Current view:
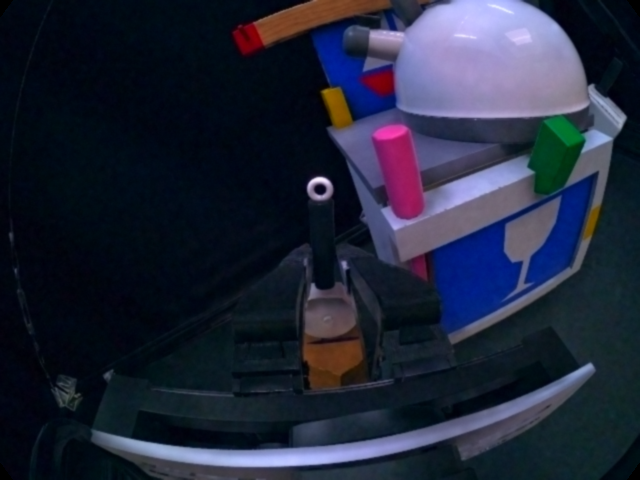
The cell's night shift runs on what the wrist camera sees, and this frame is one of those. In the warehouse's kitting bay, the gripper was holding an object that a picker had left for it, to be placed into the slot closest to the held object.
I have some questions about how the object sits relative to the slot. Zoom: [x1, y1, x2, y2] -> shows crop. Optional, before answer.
[200, 140, 440, 380]
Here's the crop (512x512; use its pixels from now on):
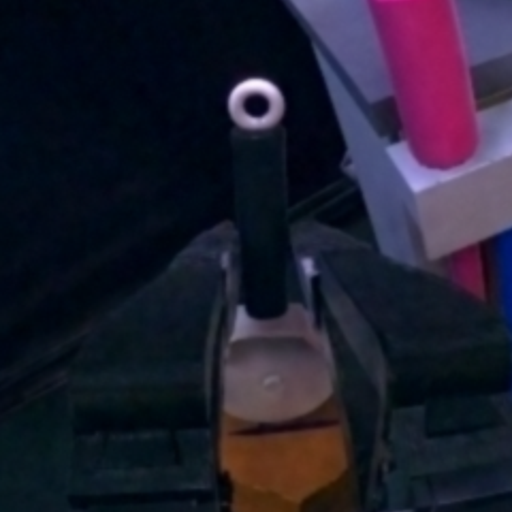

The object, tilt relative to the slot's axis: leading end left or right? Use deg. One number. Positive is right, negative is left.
-0.8

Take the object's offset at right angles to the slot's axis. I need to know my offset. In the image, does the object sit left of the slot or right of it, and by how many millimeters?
Left of it, 4 mm

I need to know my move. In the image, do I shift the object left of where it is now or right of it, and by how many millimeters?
Right of it, 4 mm

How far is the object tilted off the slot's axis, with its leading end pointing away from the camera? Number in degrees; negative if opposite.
1.4
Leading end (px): (275, 421)
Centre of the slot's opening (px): (287, 428)
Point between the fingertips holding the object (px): (261, 232)
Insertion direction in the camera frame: [0.06, 0.87, 0.49]
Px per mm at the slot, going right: 2.9
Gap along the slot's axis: 2 mm
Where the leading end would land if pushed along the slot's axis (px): (275, 425)
